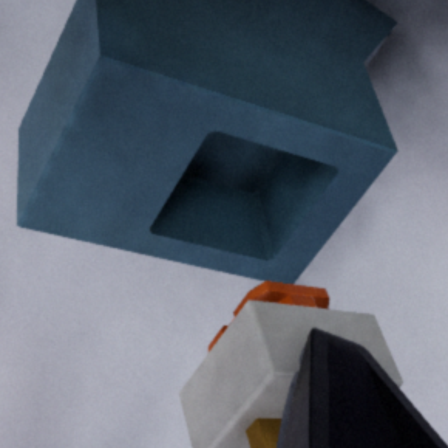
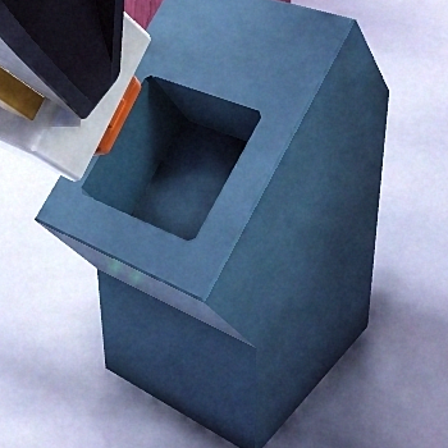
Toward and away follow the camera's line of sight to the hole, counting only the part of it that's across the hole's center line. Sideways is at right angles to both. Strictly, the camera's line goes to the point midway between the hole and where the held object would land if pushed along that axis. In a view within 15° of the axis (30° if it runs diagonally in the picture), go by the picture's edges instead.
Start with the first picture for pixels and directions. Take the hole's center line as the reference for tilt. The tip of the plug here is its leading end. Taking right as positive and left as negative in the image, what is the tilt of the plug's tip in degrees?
-5.8°
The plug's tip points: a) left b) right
a
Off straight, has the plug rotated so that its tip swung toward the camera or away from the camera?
Toward the camera
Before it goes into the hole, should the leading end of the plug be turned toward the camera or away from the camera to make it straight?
away
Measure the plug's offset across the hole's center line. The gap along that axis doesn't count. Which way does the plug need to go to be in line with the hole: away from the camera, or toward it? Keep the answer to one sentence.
It needs to go toward the camera.
